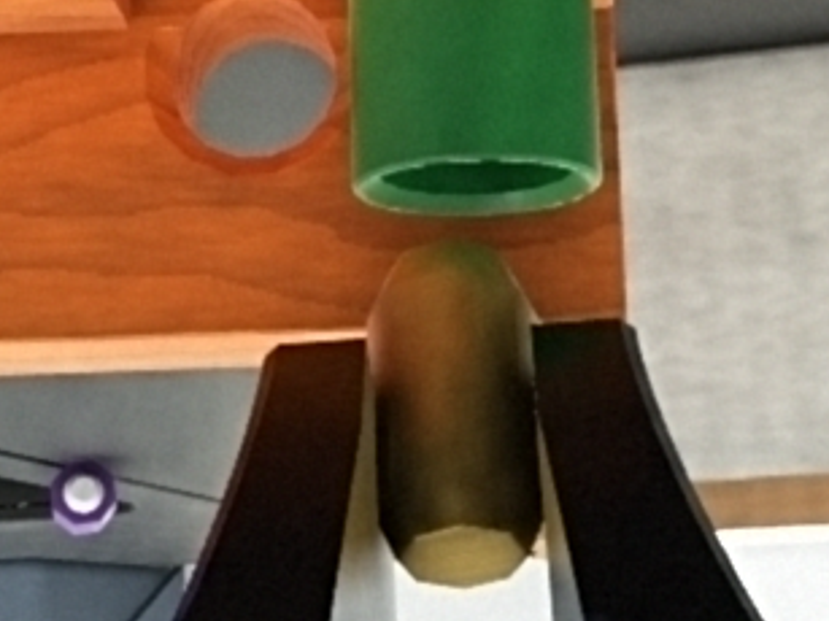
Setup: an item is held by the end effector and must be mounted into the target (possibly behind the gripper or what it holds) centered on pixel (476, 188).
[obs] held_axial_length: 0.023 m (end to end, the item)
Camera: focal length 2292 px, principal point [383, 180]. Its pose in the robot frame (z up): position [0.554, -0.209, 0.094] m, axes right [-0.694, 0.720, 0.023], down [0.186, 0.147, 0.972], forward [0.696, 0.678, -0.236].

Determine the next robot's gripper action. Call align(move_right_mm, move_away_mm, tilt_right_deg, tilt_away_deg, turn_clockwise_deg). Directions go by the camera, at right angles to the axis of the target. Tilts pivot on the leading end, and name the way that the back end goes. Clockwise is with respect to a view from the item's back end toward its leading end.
align(2.2, 1.6, -1, 24, 0)
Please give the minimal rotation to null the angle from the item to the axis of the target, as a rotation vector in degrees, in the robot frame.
[-17, 18, 0]
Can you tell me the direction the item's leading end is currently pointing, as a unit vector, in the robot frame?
[0.30, 0.28, -0.91]
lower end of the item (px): [448, 272]
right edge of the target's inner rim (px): [583, 184]
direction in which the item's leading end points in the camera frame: [-0.02, -0.79, 0.61]
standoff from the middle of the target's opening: 6 mm
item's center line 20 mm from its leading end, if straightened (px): [457, 556]
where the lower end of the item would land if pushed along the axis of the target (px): [446, 184]
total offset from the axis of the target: 3 mm
